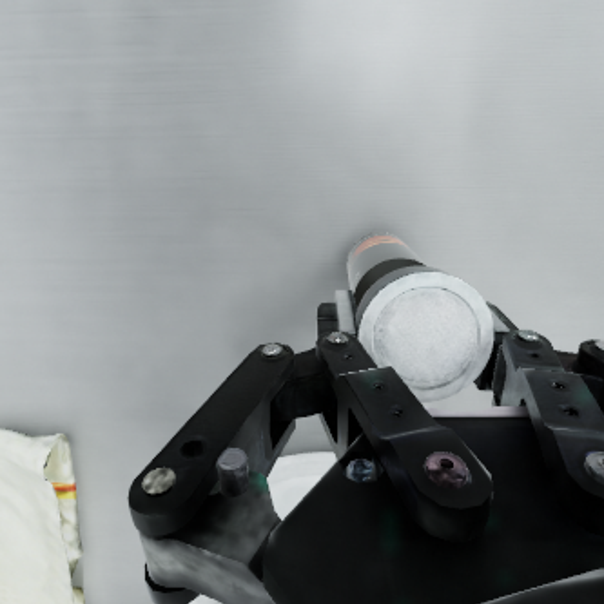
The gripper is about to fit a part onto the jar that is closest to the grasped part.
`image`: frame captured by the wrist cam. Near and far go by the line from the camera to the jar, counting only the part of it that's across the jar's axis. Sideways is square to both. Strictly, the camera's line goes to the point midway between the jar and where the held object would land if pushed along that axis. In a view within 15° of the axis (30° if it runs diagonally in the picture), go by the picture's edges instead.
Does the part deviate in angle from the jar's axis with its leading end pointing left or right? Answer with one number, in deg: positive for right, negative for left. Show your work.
Leading end at [415, 327]
10 mm back along its center line: [423, 336]
If it were straight, that would be at [421, 338]
The difference has a component of 2.7 px right
At about 3.37 px/mm, that's 2.7 / 3.37 = 0.8 mm
Its rear end leans asin(0.8 / 10) = 5° that way, so its leading end points left
Answer: -5
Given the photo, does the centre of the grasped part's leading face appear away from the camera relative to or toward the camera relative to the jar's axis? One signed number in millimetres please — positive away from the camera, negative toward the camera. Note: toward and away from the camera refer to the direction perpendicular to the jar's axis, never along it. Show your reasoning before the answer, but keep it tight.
Leading end at [415, 327], jar at [398, 303]
Gap along the axis ≈ 49.7 mm
Pushed straight on, it lands at [395, 288]
Its miss has a component of 14.9 px toward the camera
Scale that way ≈ 2.2 px/mm
Offset = 14.9 / 2.2 = 6.8 mm
Answer: -6.8
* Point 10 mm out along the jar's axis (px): [402, 310]
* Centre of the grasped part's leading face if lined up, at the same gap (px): [420, 346]
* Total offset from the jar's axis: 6.9 mm
